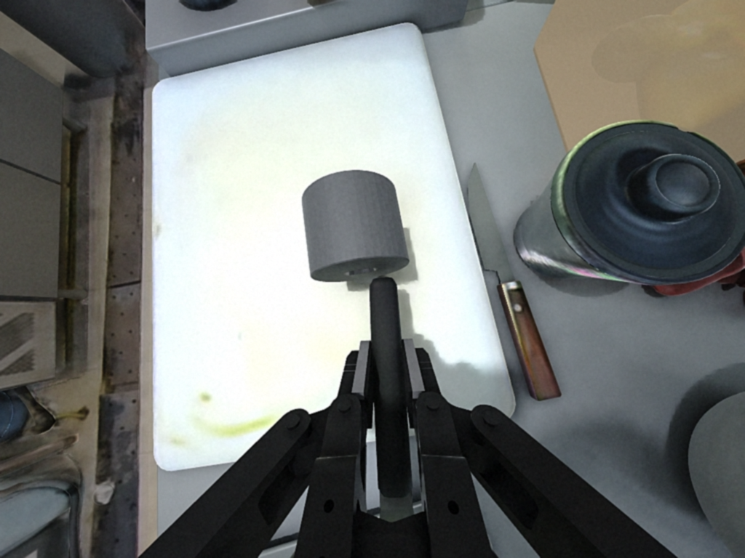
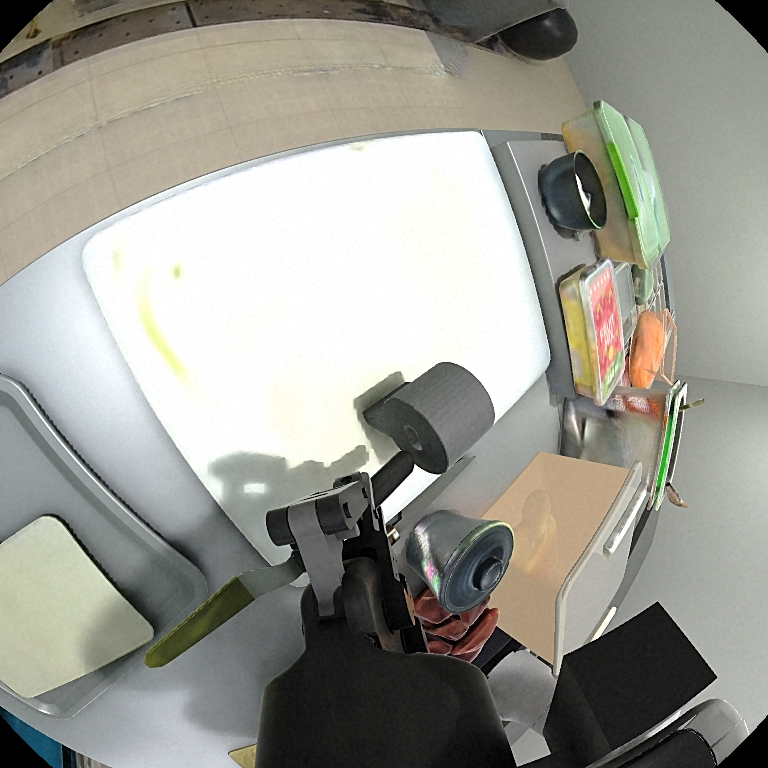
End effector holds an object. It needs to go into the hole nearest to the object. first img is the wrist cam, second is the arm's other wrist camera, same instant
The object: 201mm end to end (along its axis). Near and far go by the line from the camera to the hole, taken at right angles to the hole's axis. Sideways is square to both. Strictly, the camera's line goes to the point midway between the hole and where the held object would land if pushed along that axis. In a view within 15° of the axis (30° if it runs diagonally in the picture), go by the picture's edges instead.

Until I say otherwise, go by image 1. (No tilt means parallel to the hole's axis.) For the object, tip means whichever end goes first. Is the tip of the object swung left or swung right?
It's swung right.
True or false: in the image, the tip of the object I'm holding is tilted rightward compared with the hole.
True
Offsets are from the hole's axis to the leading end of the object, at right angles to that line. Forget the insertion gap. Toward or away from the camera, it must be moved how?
Toward the camera
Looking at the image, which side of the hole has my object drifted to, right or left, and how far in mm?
Right, 12.6 mm
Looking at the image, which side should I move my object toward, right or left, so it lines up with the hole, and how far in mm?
Left, 12.6 mm
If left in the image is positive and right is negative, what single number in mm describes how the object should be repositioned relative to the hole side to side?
+12.6 mm
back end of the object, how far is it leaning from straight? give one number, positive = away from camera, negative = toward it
-15°
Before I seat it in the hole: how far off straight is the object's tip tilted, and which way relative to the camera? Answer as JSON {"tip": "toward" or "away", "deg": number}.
{"tip": "away", "deg": 15}
